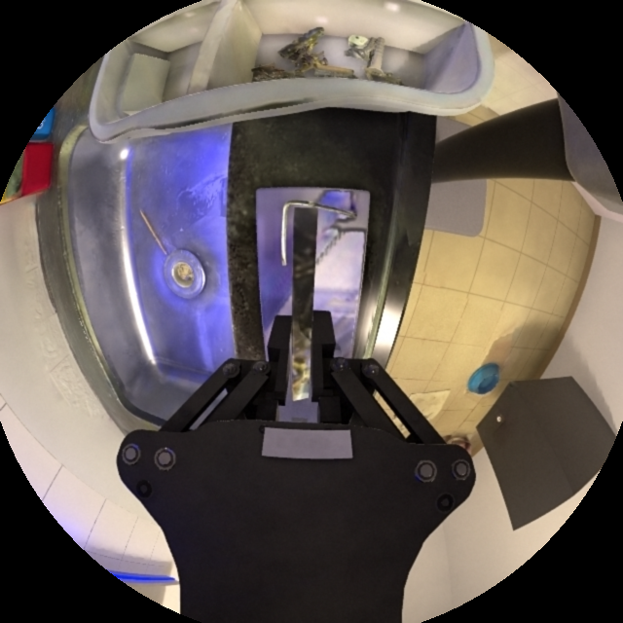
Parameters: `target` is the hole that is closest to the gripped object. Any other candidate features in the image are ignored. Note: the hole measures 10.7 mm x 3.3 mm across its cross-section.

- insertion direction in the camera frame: [0.00, 0.89, 0.46]
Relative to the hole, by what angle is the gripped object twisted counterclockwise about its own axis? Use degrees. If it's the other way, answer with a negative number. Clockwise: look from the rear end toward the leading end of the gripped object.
25.2
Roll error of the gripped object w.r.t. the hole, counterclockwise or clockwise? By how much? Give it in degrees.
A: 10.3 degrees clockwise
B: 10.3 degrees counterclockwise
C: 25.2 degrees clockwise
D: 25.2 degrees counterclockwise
D
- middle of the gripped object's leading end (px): (300, 398)
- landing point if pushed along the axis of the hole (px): (301, 427)
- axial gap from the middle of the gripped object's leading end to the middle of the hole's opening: 28.2 mm
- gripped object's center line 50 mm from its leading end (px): (302, 316)
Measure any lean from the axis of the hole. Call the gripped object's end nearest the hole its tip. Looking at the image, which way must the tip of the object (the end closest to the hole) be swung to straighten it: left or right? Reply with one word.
right
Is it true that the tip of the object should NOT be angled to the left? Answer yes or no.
yes
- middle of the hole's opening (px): (299, 419)
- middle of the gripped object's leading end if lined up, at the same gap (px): (297, 390)
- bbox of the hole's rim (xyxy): [290, 416, 308, 422]
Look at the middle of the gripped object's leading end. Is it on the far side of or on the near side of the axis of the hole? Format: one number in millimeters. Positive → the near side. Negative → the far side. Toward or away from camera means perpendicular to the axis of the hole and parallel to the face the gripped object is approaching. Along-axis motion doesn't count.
6.1
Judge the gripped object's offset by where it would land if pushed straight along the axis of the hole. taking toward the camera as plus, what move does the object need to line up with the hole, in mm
-6.1 mm
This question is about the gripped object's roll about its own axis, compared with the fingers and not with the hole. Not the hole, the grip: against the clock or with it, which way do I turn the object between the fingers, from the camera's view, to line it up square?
with
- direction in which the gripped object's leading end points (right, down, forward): [-0.04, 0.89, 0.46]
